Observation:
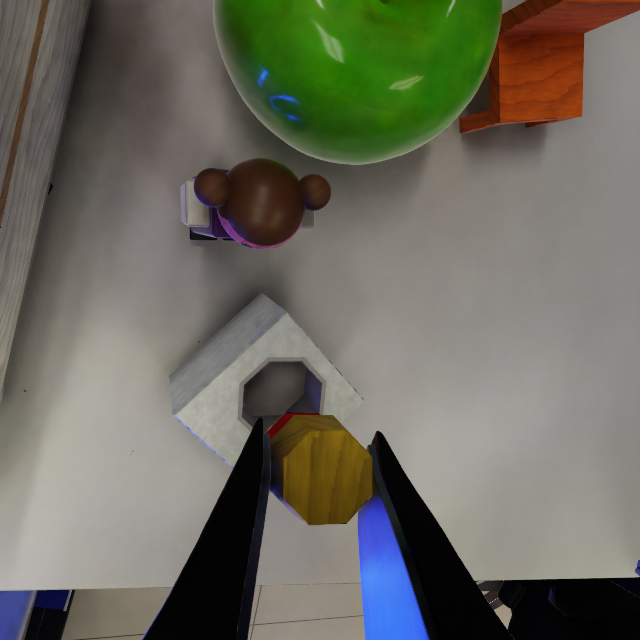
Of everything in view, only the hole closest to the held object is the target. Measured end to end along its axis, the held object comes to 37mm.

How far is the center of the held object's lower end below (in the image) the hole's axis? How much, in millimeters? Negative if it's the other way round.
1.7
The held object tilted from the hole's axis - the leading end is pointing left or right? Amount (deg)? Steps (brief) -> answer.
Leading end at (299, 451)
30 mm back along its center line: (321, 470)
If it were straight, that would be at (338, 515)
The difference has a component of 14.2 px left
At about 4.49 px/mm, that's 14.2 / 4.49 = 3.2 mm
Its back end leans asin(3.2 / 30) = 6° that way, so its leading end points right
So: right, 6 degrees
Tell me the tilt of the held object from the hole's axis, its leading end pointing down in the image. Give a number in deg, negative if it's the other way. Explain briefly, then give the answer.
Leading end at (299, 451)
30 mm back along its center line: (321, 470)
If it were straight, that would be at (338, 515)
The difference has a component of 42.5 px up in the image
At about 4.2 px/mm, that's 42.5 / 4.2 = 10.1 mm
Its back end leans asin(10.1 / 30) = 20° that way, so its leading end points down in the image
So: 20
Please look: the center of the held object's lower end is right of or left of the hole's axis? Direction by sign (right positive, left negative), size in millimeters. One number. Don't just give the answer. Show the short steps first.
Leading end at (299, 451), hole at (282, 399)
Gap along the axis ≈ 33.3 mm
Pushed straight in, it lands at (272, 406)
Its miss has a component of 10.8 px left
Scale that way ≈ 2.92 px/mm
Offset = 10.8 / 2.92 = 3.7 mm
So: -3.7
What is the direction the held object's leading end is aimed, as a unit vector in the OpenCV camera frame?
[-0.20, 0.13, 0.97]
